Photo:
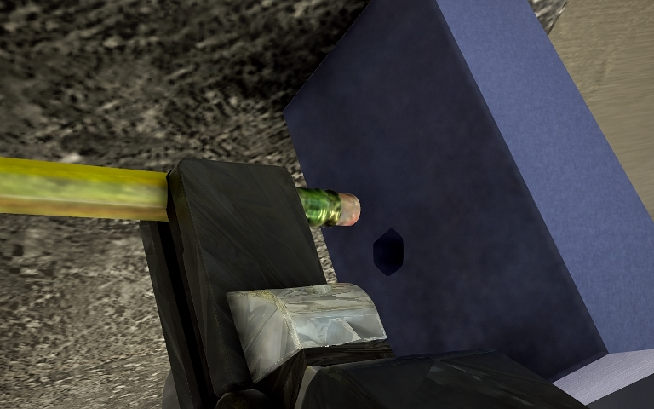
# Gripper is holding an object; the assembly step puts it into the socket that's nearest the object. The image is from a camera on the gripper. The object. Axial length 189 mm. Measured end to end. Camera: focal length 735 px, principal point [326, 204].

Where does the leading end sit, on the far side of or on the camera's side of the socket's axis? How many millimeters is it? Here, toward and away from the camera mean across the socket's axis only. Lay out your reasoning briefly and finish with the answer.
Leading end at [352, 210], socket at [387, 251]
Gap along the axis ≈ 17.2 mm
Pushed straight in, it lands at [415, 214]
Its miss has a component of 26.2 px towards the camera
Scale that way ≈ 3.21 px/mm
Offset = 26.2 / 3.21 = 8.2 mm
So: camera's side, 8.2 mm
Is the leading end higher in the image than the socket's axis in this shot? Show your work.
Leading end at [352, 210], socket at [387, 251]
Gap along the axis ≈ 17.2 mm
Pushed straight in, it lands at [415, 214]
Its miss has a component of 37.7 px up in the image
Scale that way ≈ 4.69 px/mm
Offset = 37.7 / 4.69 = 8.0 mm
So: yes
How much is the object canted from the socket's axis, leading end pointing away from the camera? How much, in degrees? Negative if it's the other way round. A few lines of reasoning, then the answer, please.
If it were straight, the object would be seen about 51° from end-on
It's seen about 50° from end-on
Its back end leans 51 - 50 = 1° towards the camera, so its leading end points away from the camera
So: 1
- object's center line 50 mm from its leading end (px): [101, 191]
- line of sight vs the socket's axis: 48°
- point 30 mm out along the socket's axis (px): [272, 247]
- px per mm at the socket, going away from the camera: 3.1
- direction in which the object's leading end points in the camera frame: [0.79, 0.06, 0.61]
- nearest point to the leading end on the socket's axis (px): [324, 249]
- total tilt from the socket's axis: 1°
